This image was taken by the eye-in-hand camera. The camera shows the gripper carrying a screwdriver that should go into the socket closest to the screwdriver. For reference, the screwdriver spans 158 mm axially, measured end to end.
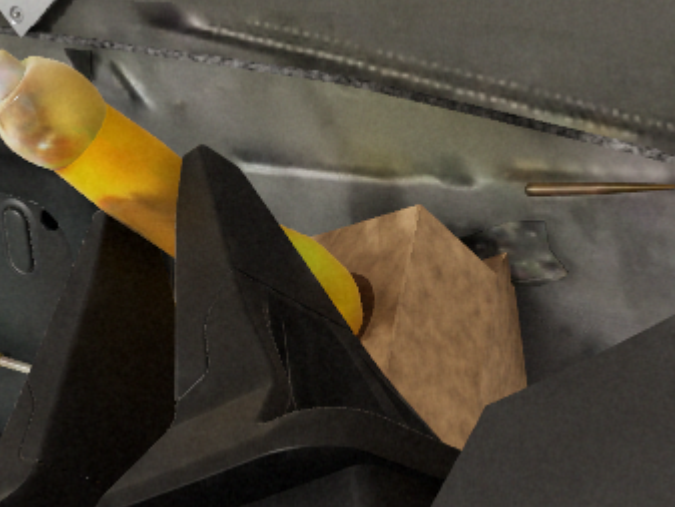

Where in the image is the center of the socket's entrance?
(329, 320)
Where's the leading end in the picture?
(339, 328)
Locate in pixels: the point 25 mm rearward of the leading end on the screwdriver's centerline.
(254, 263)
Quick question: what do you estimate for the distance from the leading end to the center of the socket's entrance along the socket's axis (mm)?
2.0
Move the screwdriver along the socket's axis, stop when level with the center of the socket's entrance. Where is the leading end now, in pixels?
(345, 333)
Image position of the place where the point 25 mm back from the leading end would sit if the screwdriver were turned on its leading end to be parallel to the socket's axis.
(253, 265)
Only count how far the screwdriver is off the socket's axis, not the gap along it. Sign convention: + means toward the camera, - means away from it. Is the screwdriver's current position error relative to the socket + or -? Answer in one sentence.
The error is +.
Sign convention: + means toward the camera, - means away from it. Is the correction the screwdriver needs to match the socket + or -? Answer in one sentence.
The correction is -.
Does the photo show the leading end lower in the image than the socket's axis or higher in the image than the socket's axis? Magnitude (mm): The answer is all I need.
0.0 mm
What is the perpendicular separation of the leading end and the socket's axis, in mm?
6.8
